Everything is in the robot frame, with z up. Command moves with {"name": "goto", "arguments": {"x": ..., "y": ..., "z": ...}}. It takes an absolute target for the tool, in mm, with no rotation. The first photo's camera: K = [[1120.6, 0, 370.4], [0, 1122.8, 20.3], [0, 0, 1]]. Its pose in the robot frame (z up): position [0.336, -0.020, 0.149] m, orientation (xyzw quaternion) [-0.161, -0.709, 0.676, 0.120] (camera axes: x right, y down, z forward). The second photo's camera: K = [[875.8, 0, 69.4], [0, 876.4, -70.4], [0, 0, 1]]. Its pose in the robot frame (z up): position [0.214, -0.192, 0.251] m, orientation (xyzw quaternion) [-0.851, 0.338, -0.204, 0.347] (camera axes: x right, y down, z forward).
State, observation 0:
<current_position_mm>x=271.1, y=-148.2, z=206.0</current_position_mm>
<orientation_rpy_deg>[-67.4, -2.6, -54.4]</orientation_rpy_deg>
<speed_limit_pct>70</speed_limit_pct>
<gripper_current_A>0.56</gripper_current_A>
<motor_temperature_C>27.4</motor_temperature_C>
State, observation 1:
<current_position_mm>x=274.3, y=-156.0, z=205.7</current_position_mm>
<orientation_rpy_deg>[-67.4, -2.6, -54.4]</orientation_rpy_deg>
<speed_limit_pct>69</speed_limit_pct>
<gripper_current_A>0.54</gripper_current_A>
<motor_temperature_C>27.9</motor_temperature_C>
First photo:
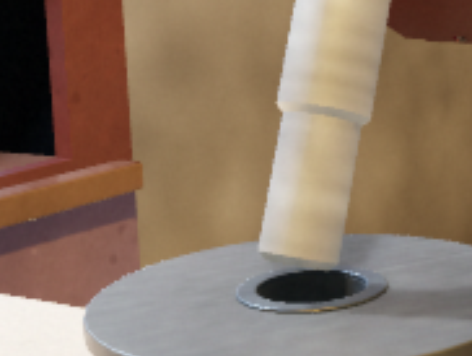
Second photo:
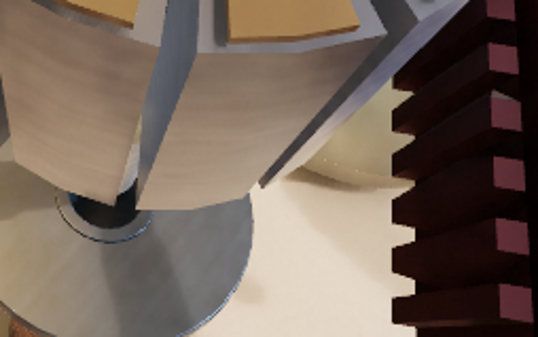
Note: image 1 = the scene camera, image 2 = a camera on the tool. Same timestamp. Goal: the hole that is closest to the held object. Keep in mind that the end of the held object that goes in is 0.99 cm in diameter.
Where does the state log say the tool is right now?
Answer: x=274.3, y=-156.0, z=205.7

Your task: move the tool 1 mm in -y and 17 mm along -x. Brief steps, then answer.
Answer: Now at x=274.3, y=-156.0, z=205.7
Move by x=-17.0, y=-1.0, z=0.0
x: 274.3 - 17.0 = 257.3
y: -156.0 - 1.0 = -157.0
z: 205.7 + 0.0 = 205.7
Final answer: {"name": "goto", "arguments": {"x": 257.3, "y": -157.0, "z": 205.7}}

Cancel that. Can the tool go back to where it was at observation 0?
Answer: {"name": "goto", "arguments": {"x": 271.1, "y": -148.2, "z": 206.0}}

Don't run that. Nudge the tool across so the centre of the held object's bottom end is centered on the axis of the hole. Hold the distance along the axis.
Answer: {"name": "goto", "arguments": {"x": 271.9, "y": -157.9, "z": 205.7}}
